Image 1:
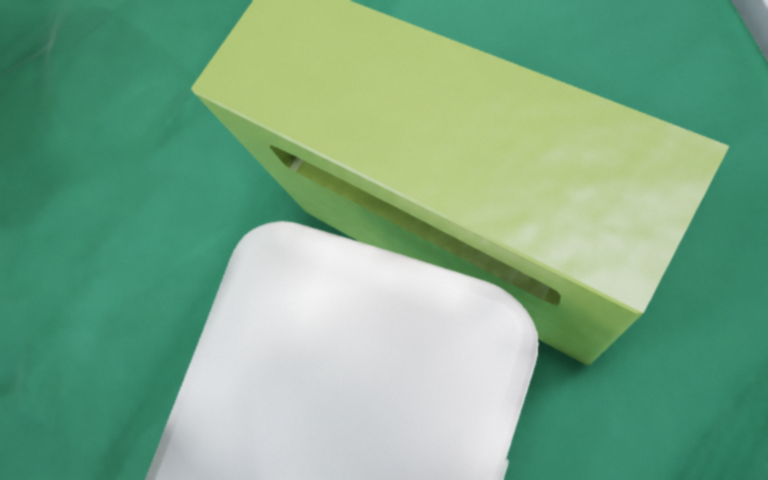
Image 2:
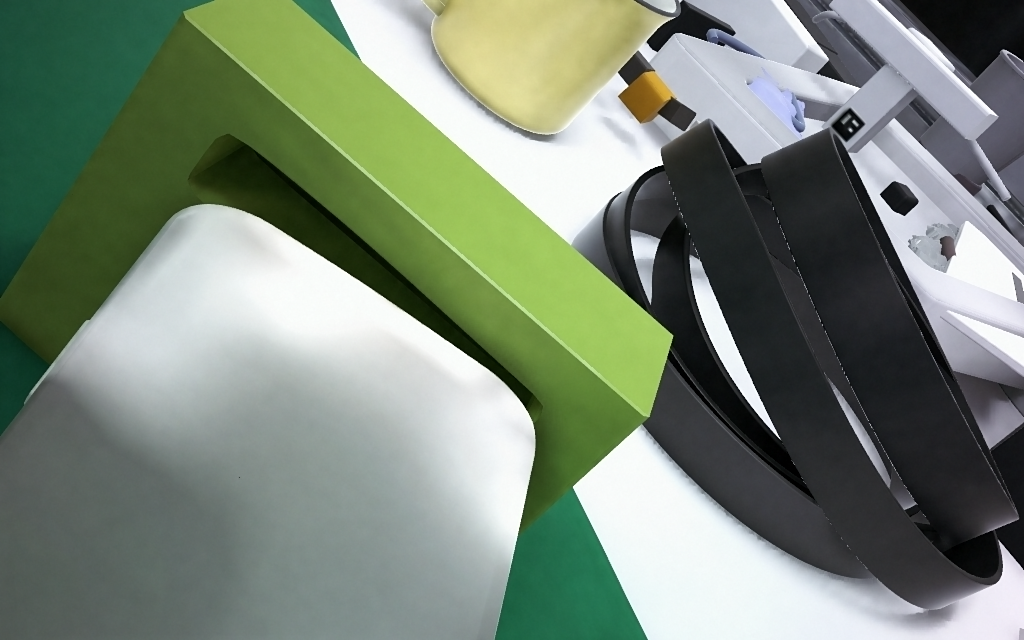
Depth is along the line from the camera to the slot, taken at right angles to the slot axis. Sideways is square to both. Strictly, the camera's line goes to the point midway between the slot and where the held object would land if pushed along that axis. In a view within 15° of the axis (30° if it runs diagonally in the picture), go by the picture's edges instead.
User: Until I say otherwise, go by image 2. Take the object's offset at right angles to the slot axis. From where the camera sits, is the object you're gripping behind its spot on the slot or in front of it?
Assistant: In front

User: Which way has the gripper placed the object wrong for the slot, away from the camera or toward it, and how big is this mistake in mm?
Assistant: Toward the camera, 3 mm.

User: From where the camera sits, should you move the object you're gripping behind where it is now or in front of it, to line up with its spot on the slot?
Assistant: Behind

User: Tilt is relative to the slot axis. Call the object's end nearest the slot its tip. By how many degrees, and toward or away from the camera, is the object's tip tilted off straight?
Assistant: 5.2 degrees, toward the camera.

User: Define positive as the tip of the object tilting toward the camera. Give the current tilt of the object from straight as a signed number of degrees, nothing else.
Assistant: 5.2

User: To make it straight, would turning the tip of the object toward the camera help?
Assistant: No

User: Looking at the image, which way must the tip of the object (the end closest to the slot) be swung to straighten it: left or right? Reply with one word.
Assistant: right

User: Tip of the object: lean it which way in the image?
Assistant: Right

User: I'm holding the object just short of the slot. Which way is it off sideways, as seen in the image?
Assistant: Right.

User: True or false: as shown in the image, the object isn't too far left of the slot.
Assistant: True

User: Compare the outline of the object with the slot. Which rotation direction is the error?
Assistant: Counterclockwise
